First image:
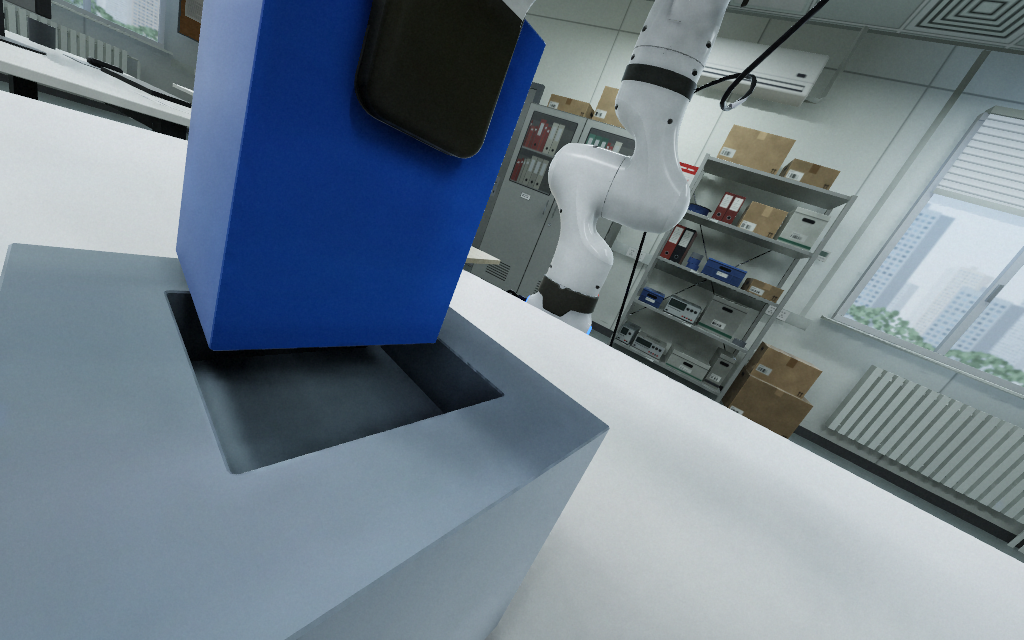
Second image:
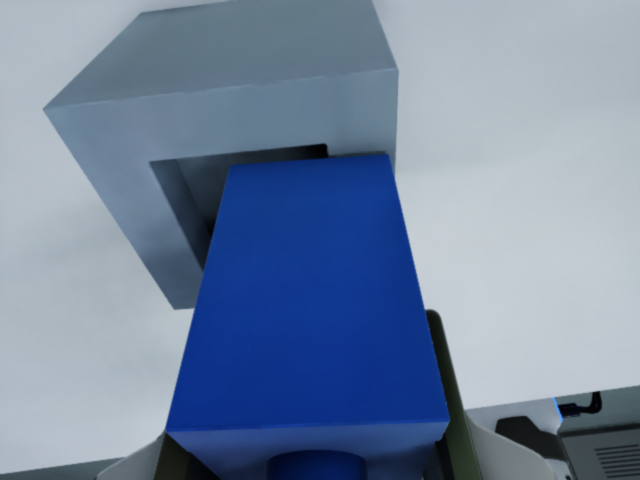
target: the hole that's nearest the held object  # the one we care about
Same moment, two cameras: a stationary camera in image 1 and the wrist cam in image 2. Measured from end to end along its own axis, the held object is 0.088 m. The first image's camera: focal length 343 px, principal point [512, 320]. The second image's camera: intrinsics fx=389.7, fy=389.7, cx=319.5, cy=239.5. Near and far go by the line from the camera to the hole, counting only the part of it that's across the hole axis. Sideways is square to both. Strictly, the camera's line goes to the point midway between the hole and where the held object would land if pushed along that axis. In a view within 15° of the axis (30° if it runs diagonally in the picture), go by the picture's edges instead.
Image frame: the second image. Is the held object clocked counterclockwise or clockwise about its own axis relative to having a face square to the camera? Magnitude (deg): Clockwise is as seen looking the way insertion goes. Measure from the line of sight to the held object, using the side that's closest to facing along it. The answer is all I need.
counterclockwise, 5 degrees
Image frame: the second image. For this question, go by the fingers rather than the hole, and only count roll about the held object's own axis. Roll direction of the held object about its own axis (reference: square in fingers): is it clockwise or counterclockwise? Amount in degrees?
clockwise, 1 degree
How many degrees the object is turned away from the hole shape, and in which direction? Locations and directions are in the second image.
2° clockwise
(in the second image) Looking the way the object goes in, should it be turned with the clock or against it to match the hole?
Against it
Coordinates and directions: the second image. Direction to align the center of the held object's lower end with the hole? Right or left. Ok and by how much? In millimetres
left, 19 mm
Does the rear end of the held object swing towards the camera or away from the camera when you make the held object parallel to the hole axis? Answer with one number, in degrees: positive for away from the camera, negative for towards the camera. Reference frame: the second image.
-1
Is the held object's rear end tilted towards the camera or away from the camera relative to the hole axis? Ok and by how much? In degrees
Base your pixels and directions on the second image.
away, 1 degree
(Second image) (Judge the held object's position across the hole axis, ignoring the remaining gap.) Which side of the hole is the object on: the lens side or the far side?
the lens side
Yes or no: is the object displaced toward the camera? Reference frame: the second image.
Yes
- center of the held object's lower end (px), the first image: [313, 300]
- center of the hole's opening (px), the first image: [349, 347]
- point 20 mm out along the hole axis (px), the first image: [372, 261]
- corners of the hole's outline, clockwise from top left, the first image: [163, 290], [393, 299], [505, 395], [230, 475]
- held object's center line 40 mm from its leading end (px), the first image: [354, 129]
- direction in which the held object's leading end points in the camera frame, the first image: [-0.38, 0.88, 0.28]
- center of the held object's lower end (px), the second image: [315, 217]
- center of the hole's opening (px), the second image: [256, 220]
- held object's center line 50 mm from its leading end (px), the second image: [315, 367]
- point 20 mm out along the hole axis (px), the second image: [249, 266]
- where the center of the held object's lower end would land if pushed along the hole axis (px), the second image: [315, 213]
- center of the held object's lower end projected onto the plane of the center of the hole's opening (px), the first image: [311, 306]
